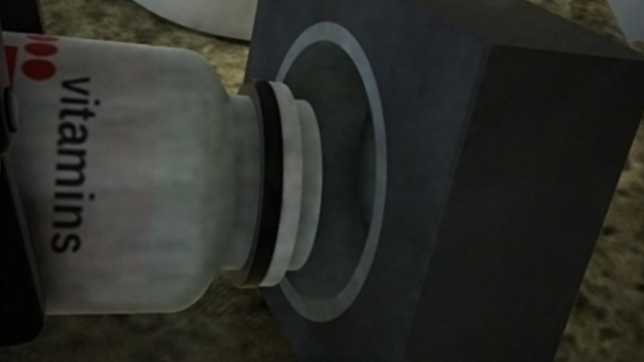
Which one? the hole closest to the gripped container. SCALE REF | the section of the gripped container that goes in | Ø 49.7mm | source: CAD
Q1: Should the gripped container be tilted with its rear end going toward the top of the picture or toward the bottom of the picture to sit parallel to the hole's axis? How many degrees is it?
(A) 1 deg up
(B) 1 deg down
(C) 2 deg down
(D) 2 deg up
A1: C

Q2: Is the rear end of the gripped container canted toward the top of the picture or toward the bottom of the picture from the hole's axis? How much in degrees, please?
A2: Up, 2 deg

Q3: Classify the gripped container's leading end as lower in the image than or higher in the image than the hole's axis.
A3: Lower

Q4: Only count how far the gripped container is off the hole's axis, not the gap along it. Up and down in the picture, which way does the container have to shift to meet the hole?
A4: Up

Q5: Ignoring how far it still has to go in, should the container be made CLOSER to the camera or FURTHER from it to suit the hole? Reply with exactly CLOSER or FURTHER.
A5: CLOSER

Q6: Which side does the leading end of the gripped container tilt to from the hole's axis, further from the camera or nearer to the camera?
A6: Nearer
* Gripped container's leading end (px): [297, 184]
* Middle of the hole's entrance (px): [313, 170]
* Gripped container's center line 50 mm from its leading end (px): [30, 173]
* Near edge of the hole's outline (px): [376, 170]
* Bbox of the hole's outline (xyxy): [266, 40, 376, 303]
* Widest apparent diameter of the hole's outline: 263 px
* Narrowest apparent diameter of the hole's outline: 109 px
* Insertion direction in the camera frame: [0.89, 0.04, 0.46]
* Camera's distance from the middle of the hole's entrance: 16.7 cm
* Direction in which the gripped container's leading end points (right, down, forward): [0.94, 0.06, 0.33]
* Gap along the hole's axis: 3 mm
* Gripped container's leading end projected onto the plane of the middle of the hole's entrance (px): [310, 184]
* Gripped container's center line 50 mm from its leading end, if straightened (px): [31, 180]
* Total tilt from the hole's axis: 8 deg
